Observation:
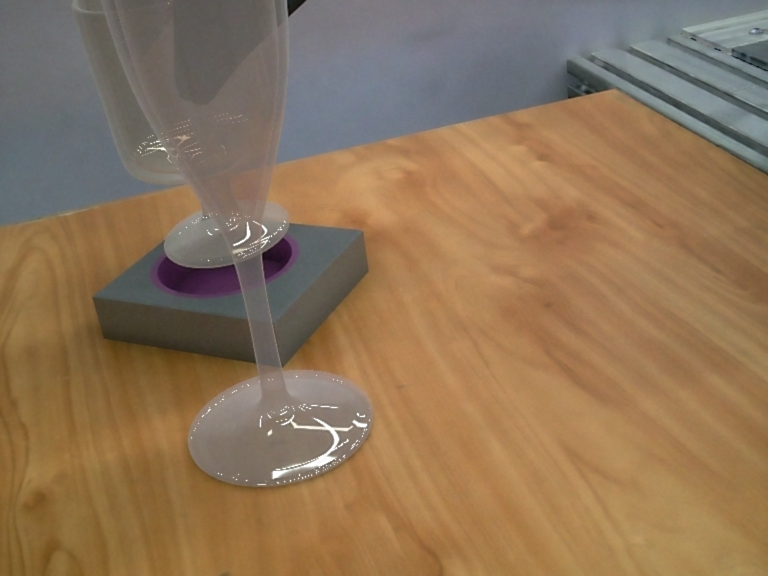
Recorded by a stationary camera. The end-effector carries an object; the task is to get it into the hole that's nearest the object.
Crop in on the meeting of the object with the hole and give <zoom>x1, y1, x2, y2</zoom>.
<zoom>130, 110, 400, 380</zoom>
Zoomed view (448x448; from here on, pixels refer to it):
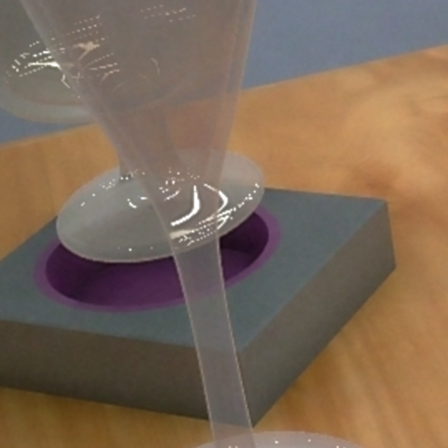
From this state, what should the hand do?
Swing the object's tail end 4 deg right, pivoting on its lower end. Shift the object 3.6 mm left. Then guide it straight in.
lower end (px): (162, 210)
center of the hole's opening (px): (157, 249)
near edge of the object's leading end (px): (173, 257)
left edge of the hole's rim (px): (45, 272)
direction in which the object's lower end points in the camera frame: [0.18, 0.84, 0.51]
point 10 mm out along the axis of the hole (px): (150, 217)
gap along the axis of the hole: 11.6 mm
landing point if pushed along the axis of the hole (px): (170, 248)
